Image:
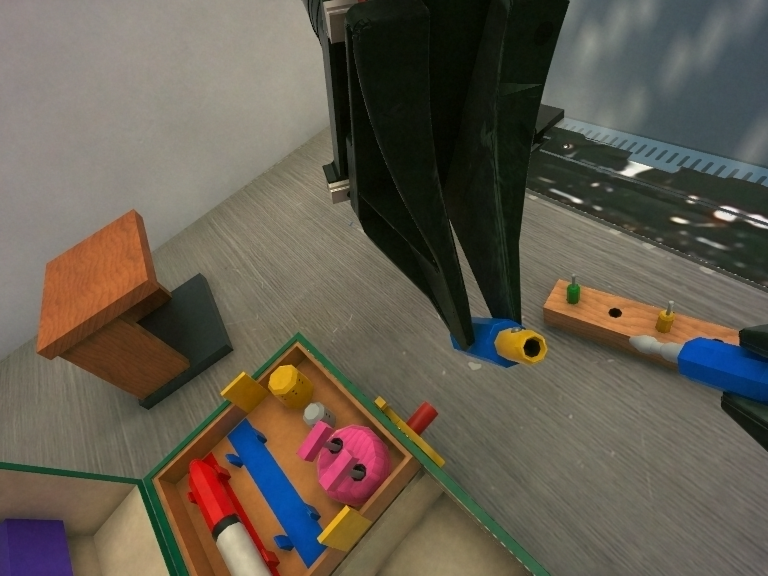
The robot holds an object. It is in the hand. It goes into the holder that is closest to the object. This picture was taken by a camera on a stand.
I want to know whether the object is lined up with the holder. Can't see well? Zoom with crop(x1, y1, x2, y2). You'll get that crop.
crop(468, 200, 768, 500)
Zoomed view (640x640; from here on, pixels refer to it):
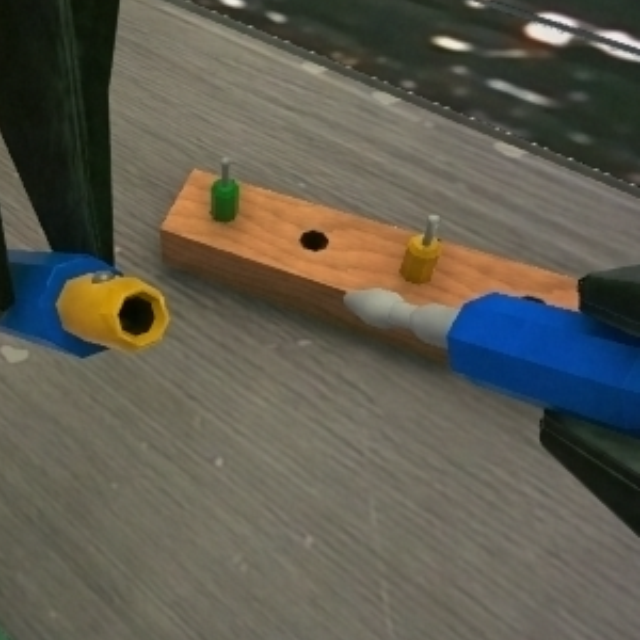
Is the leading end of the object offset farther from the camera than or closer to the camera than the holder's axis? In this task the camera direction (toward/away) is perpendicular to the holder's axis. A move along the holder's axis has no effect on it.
Farther
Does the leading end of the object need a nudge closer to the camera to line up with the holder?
Yes
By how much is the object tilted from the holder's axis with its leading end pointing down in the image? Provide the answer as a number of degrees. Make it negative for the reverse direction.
-8
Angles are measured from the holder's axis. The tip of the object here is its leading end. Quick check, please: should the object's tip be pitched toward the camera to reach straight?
No
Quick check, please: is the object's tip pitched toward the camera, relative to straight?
Yes
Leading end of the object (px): (347, 298)
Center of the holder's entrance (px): (140, 316)
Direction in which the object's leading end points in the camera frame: [-0.22, -0.11, 0.97]
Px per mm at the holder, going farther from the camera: 5.8
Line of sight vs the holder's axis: 32 degrees
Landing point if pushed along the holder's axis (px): (182, 277)
